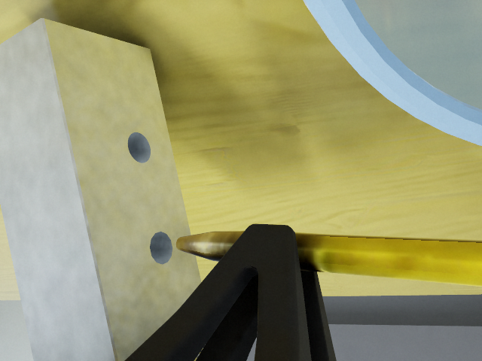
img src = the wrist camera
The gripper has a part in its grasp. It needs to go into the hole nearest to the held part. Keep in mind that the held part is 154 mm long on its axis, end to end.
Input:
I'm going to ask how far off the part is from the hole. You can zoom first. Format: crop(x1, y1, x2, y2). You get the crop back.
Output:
crop(100, 170, 240, 310)
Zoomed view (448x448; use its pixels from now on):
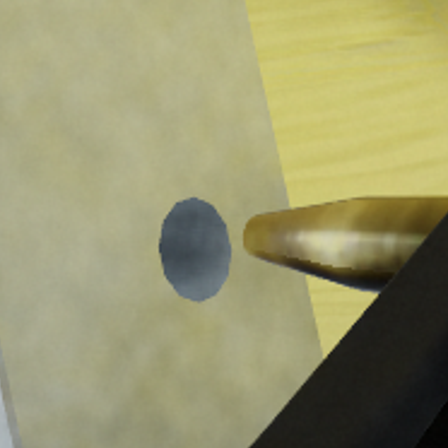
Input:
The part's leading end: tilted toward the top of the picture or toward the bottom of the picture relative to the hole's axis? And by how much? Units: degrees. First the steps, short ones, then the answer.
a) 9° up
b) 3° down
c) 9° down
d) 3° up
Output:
Leading end at [258, 236]
10 mm back along its center line: [326, 240]
If it were straight, that would be at [330, 224]
The difference has a component of 14.8 px toward the bottom of the picture
At about 9.32 px/mm, that's 14.8 / 9.32 = 1.6 mm
Its back end leans asin(1.6 / 10) = 9° that way, so its leading end points toward the top of the picture
Answer: a
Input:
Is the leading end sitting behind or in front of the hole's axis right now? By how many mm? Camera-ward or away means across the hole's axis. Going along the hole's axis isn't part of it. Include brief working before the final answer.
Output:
Leading end at [258, 236], hole at [196, 249]
Gap along the axis ≈ 12.7 mm
Pushed straight in, it lands at [173, 249]
Its miss has a component of 22.5 px toward the viewer
Scale that way ≈ 5.79 px/mm
Offset = 22.5 / 5.79 = 3.9 mm
Answer: in front, 3.9 mm
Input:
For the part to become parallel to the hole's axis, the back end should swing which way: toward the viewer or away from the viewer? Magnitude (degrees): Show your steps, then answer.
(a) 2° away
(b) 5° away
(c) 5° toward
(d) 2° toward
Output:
Leading end at [258, 236]
10 mm back along its center line: [326, 240]
If it were straight, that would be at [330, 224]
The difference has a component of 4.6 px toward the viewer
At about 5.44 px/mm, that's 4.6 / 5.44 = 0.8 mm
Its back end leans asin(0.8 / 10) = 5° that way, so its leading end points away from the viewer
Answer: b
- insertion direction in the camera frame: [-0.85, 0.20, 0.48]
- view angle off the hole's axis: 48°
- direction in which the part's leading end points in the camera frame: [-0.82, 0.04, 0.57]
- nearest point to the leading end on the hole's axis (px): [279, 236]
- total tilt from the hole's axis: 10°
